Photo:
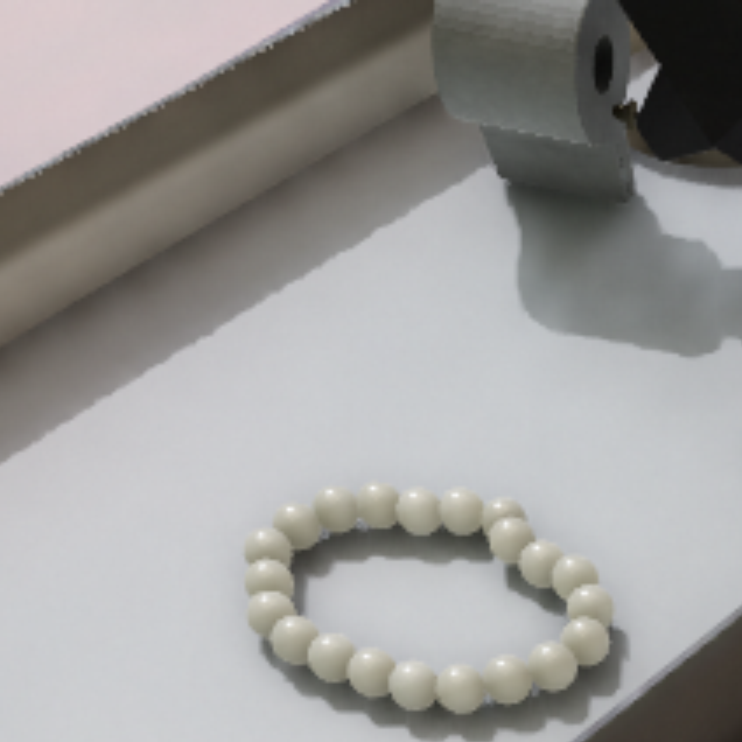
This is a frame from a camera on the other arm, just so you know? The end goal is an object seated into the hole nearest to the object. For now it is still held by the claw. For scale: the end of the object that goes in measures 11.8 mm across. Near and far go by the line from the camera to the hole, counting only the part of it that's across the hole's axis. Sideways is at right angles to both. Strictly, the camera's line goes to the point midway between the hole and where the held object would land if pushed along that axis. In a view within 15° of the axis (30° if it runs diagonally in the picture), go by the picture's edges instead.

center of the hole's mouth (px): [603, 64]
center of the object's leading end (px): [613, 110]
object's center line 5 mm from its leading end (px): [633, 115]
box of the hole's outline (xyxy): [593, 35, 613, 94]
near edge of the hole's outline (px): [593, 62]
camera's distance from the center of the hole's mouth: 55.6 cm
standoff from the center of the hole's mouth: 2 mm
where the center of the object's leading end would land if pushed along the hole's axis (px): [603, 108]

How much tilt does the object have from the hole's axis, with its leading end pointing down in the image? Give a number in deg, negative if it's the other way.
-2
